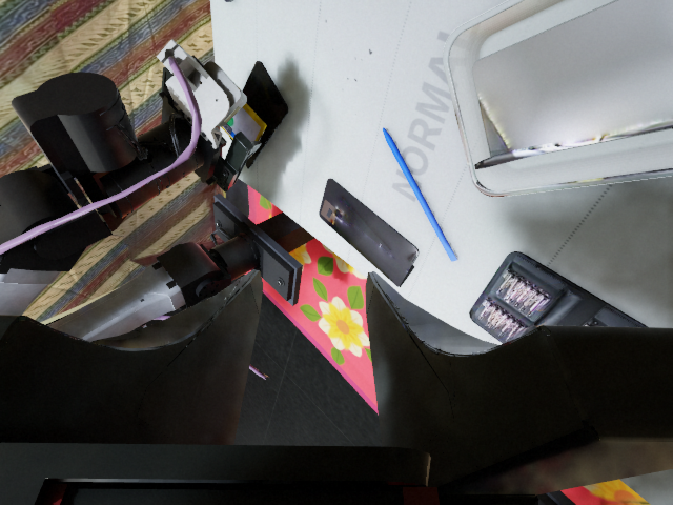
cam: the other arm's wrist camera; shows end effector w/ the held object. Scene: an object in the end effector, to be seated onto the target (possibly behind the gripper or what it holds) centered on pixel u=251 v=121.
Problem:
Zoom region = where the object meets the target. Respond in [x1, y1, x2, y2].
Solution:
[180, 30, 370, 220]
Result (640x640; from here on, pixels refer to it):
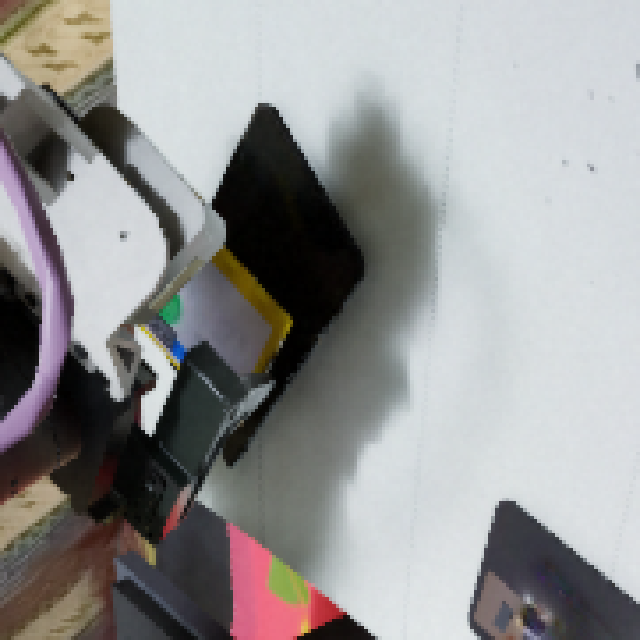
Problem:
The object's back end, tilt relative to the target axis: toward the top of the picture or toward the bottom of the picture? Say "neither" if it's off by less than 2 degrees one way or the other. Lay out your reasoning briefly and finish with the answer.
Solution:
Leading end at (210, 315)
10 mm back along its center line: (192, 327)
If it were straight, that would be at (188, 321)
The difference has a component of 6.3 px toward the bottom of the picture
At about 2.73 px/mm, that's 6.3 / 2.73 = 2.3 mm
Its back end leans asin(2.3 / 10) = 13° that way, so its leading end points toward the top of the picture
=> down
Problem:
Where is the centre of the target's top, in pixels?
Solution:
(242, 305)
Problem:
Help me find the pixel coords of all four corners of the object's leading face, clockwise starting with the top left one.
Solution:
(172, 186), (294, 321), (241, 427), (134, 311)
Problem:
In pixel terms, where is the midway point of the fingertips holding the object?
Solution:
(213, 307)
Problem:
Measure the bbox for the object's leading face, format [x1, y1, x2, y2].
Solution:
[134, 186, 294, 427]
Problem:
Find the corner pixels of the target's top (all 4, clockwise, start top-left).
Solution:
(259, 92), (365, 270), (229, 471), (146, 332)
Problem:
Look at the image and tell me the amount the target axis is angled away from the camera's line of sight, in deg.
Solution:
58
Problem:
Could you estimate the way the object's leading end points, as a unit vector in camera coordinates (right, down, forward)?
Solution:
[0.59, -0.63, 0.51]
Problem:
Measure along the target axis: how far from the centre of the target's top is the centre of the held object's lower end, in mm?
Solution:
12.6 mm
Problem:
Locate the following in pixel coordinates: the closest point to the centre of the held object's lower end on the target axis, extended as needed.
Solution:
(216, 312)
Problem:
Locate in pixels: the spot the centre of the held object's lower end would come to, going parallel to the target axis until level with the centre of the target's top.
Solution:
(235, 308)
